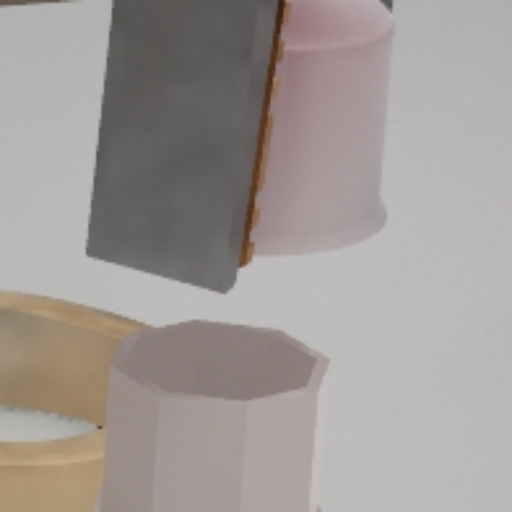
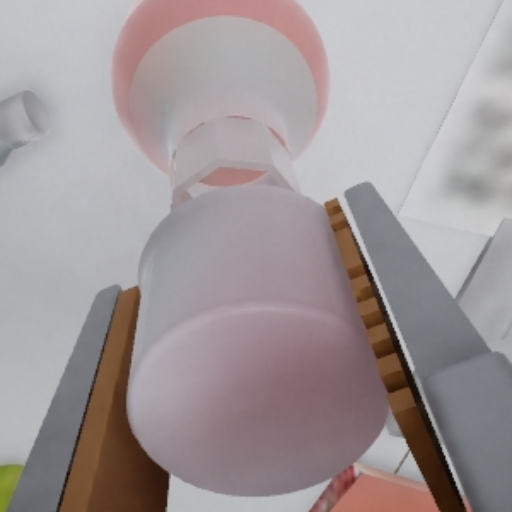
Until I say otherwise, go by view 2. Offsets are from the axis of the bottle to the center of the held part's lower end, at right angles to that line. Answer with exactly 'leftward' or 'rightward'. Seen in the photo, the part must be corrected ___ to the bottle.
leftward

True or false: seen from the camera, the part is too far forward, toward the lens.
True
